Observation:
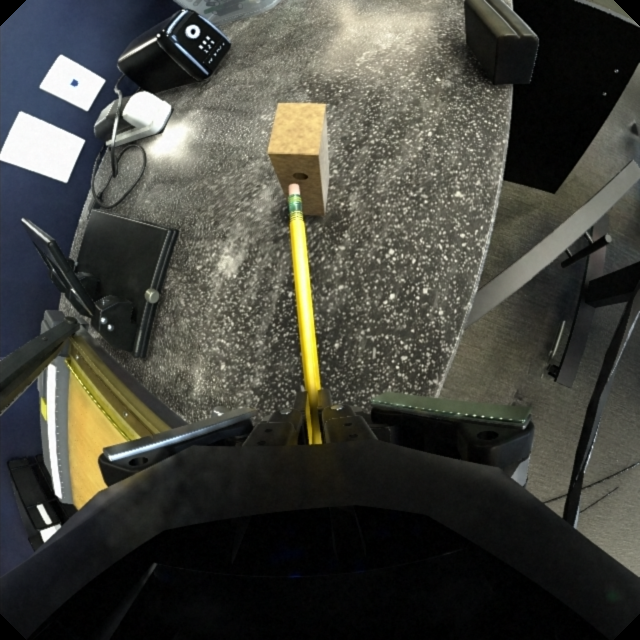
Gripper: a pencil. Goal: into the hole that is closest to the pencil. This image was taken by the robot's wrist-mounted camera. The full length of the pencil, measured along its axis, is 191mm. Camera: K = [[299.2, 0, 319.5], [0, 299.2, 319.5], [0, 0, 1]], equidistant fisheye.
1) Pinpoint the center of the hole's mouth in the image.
(300, 176)
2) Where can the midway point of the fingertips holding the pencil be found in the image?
(315, 409)
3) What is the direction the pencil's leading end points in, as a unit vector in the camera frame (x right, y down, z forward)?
[-0.10, -0.99, 0.07]
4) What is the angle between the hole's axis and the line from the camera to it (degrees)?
63°
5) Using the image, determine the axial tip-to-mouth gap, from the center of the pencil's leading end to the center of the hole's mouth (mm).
6 mm
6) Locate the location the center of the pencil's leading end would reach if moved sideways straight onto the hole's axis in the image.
(299, 184)
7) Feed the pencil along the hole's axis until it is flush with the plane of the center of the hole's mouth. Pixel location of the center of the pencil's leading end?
(294, 177)
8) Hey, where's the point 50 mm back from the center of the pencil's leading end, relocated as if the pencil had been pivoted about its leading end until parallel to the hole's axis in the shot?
(282, 268)
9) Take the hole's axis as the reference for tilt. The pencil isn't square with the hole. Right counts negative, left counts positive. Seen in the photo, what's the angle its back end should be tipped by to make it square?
11°
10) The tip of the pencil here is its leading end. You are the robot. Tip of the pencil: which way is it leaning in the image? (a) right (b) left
b
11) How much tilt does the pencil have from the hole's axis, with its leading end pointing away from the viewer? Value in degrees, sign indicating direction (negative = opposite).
5
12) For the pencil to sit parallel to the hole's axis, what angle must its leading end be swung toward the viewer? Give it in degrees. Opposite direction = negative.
5
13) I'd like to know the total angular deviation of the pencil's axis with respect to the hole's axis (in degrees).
12°
